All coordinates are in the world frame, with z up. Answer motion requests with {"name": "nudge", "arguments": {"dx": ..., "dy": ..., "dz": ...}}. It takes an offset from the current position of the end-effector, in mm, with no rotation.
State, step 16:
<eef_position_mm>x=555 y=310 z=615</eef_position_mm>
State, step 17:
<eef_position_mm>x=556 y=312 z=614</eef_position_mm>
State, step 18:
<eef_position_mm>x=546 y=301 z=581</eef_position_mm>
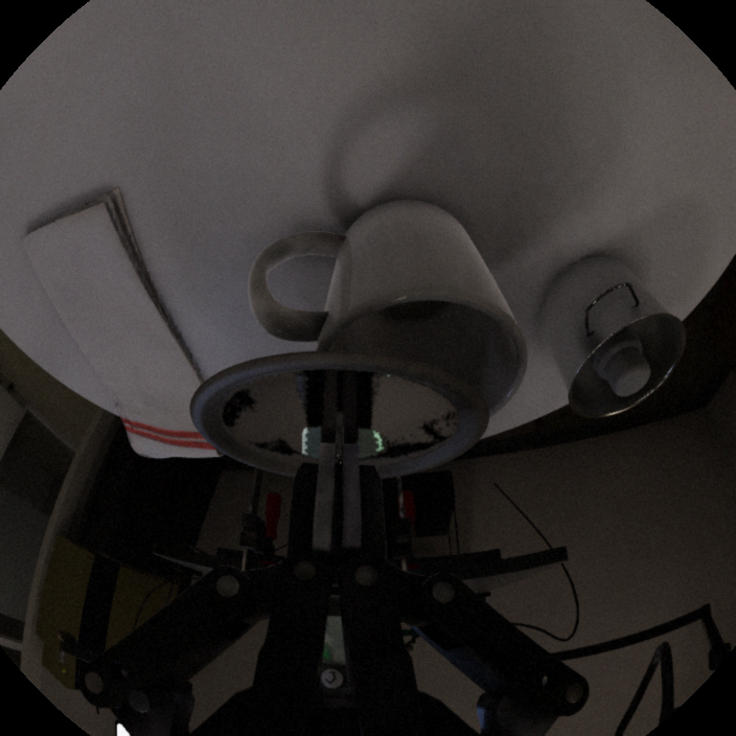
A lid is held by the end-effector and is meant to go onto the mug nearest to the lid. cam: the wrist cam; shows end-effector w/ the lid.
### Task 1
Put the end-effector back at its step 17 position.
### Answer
{"name": "nudge", "arguments": {"dx": 10, "dy": 11, "dz": 33}}
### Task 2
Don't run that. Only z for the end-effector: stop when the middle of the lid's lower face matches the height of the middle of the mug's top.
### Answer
{"name": "nudge", "arguments": {"dx": 0, "dy": 0, "dz": -21}}
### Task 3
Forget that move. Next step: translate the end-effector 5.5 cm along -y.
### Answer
{"name": "nudge", "arguments": {"dx": 0, "dy": -55, "dz": 0}}
